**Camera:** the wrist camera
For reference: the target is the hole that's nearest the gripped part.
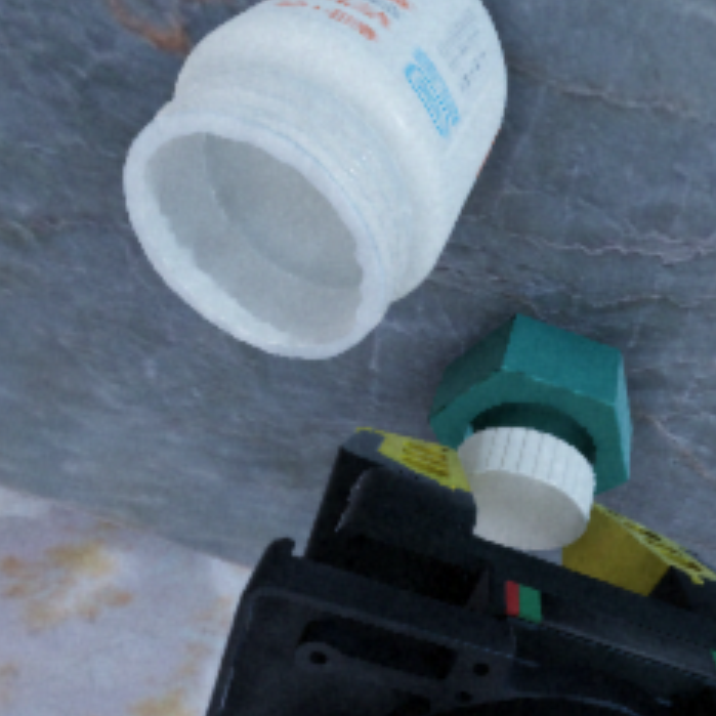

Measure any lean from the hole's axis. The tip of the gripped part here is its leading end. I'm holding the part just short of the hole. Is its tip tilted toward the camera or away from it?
Toward the camera.
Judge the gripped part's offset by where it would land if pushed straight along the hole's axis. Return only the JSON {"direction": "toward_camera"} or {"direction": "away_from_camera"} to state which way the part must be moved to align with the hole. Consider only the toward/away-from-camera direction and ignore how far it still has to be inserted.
{"direction": "away_from_camera"}
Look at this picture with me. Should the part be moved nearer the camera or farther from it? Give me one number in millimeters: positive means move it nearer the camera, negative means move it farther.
-6.9 mm
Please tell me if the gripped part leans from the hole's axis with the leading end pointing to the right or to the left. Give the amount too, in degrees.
Right, 2 degrees
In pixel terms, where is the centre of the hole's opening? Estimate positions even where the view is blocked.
[530, 451]
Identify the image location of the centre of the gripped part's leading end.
[525, 473]
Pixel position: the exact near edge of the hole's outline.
[540, 403]
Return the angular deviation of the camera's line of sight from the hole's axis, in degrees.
48 degrees
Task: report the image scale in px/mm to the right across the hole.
3.1
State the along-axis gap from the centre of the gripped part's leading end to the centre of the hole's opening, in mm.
15.1 mm
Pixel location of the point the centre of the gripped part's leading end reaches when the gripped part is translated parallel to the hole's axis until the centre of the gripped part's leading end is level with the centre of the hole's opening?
[532, 437]
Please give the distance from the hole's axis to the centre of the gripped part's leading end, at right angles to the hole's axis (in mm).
6.9 mm
